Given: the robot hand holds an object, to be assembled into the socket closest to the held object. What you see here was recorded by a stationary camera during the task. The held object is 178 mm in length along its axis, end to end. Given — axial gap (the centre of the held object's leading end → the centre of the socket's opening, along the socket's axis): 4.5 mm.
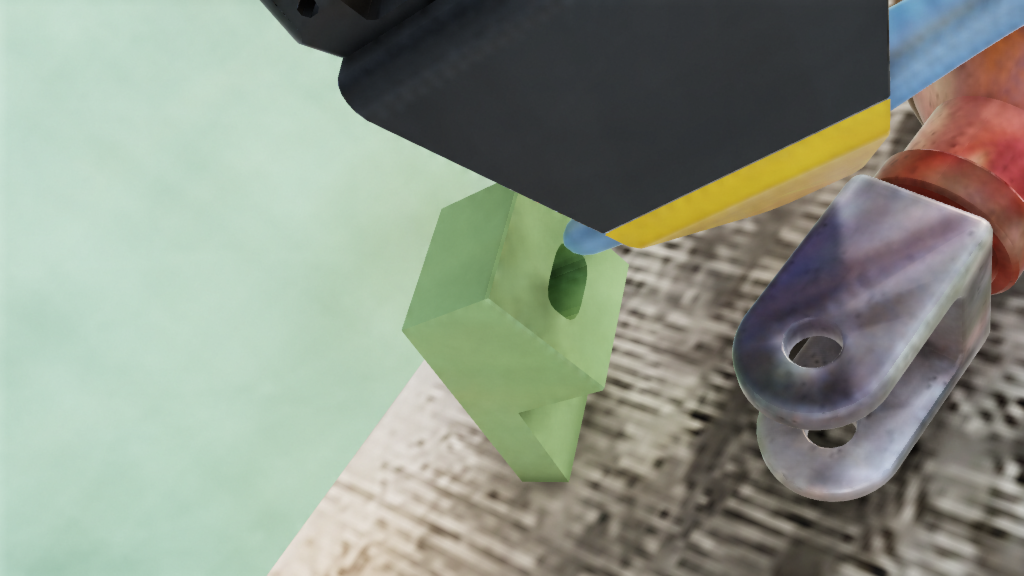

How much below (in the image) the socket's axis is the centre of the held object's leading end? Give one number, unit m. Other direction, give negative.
-0.0058

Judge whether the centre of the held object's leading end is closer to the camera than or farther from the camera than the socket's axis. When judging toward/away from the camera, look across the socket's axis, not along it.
Closer

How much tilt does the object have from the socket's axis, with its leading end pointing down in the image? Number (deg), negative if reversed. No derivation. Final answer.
8.1

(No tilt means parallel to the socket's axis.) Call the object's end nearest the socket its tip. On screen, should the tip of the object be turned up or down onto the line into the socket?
up

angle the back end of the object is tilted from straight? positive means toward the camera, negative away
-13.1°

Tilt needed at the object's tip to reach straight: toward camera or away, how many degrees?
Away, 13.1°

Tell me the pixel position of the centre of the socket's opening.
(568, 280)

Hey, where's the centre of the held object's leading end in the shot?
(566, 244)

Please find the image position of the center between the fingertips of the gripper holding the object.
(809, 131)

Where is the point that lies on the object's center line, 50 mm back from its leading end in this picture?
(838, 87)

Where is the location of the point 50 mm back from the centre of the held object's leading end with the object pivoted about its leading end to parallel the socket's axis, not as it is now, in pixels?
(836, 138)

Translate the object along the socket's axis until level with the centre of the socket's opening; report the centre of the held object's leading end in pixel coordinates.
(546, 252)
